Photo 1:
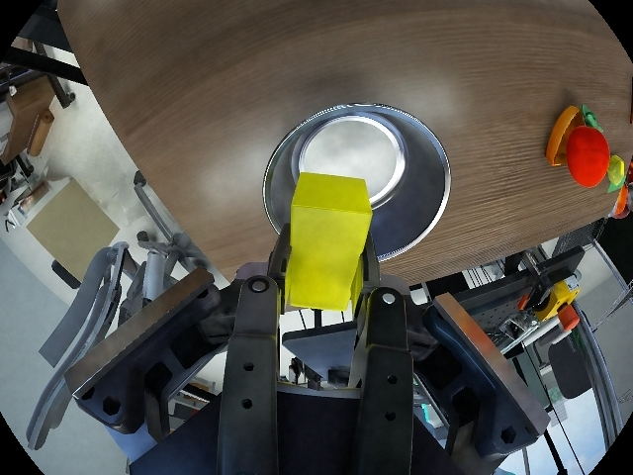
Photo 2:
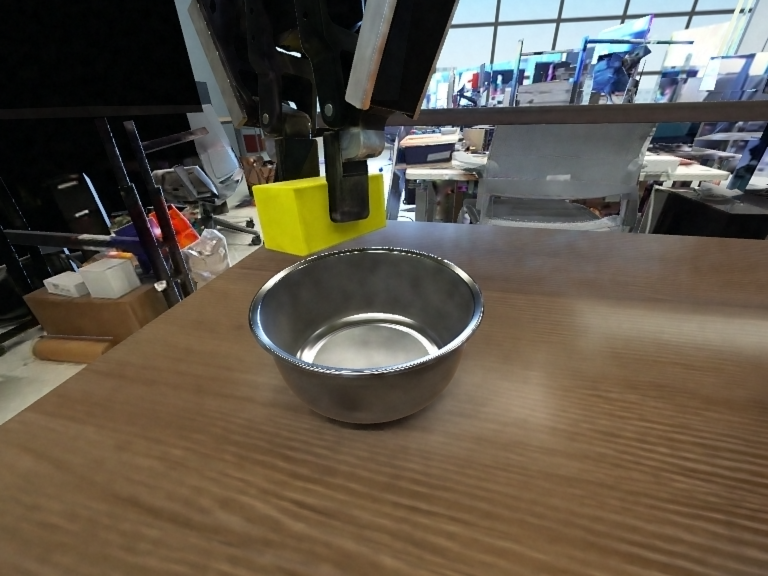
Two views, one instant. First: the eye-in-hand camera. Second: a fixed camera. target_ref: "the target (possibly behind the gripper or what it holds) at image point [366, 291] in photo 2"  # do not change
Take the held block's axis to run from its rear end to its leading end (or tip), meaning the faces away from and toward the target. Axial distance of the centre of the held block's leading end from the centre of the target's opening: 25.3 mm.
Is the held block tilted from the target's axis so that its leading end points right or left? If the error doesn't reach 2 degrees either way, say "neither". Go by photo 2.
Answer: neither
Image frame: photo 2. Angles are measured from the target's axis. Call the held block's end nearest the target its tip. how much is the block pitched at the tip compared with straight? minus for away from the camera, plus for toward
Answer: +7°
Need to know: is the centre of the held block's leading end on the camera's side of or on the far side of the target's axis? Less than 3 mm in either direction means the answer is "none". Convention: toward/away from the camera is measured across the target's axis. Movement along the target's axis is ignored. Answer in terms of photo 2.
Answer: far side
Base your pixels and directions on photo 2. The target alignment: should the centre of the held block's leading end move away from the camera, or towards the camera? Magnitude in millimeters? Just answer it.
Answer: towards, 15.5 mm
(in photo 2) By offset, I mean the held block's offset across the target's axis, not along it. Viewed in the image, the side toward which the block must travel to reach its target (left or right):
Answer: Right
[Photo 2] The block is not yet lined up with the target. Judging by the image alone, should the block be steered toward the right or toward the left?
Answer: Toward the right
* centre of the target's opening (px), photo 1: (361, 201)
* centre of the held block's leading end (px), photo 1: (326, 227)
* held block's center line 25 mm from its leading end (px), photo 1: (324, 261)
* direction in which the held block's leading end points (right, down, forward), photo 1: [0.07, -0.61, 0.79]
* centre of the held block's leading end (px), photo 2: (330, 237)
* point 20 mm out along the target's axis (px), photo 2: (364, 256)
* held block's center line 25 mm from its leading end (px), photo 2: (324, 187)
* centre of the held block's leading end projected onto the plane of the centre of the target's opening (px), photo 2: (335, 280)
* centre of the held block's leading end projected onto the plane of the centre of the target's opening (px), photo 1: (324, 199)
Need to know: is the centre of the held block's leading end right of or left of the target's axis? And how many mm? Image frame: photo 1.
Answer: left, 21.6 mm
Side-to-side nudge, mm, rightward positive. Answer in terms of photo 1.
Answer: 21.6 mm
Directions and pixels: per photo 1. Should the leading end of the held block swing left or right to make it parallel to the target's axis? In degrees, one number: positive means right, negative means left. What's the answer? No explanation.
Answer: -4
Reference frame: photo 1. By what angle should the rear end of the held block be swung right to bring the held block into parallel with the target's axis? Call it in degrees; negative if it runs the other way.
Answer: 4
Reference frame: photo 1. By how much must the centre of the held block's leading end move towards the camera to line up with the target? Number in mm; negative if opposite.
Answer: -6.2
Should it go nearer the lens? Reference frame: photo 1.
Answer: No
